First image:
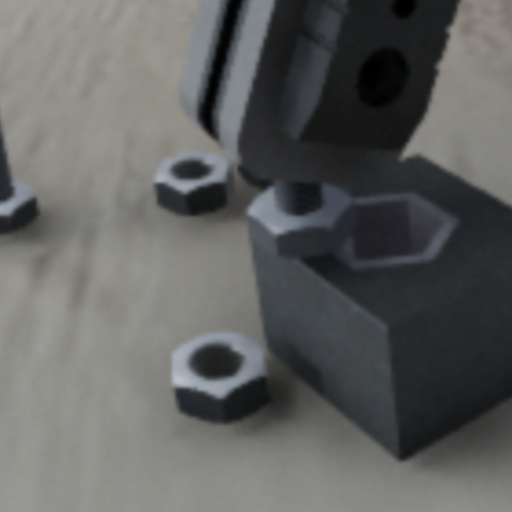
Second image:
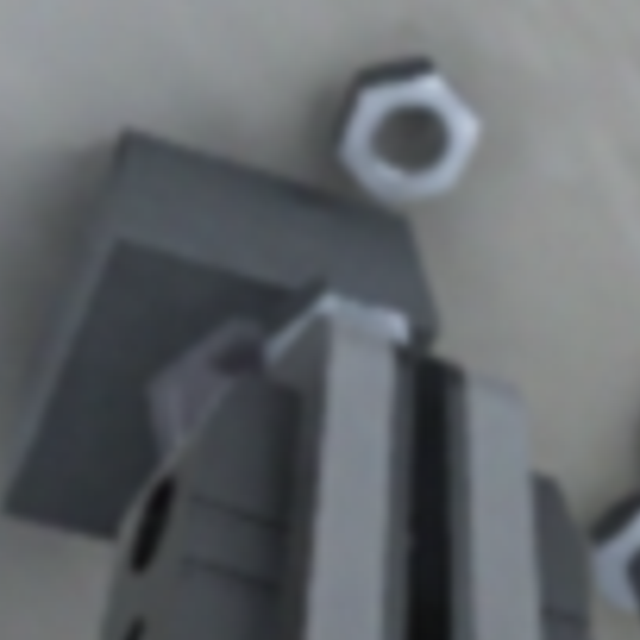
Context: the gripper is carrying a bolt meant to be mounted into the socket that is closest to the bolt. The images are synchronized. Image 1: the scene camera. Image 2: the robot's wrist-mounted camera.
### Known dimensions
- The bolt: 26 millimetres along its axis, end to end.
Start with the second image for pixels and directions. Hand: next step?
Move the bolt 8 mm left and 7 mm to the far side. Then push it straight in.
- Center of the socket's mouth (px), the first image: (384, 228)
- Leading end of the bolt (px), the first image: (303, 233)
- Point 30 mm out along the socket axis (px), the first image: (371, 4)
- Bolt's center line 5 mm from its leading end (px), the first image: (299, 197)
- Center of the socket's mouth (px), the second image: (250, 412)
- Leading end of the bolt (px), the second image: (332, 338)
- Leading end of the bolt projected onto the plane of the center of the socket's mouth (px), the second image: (330, 327)
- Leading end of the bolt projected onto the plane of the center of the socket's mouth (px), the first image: (305, 245)
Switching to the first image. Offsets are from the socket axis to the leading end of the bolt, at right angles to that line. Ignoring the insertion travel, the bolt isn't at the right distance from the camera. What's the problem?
It's too close to the camera.
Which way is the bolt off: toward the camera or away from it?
Toward the camera, 2 mm.
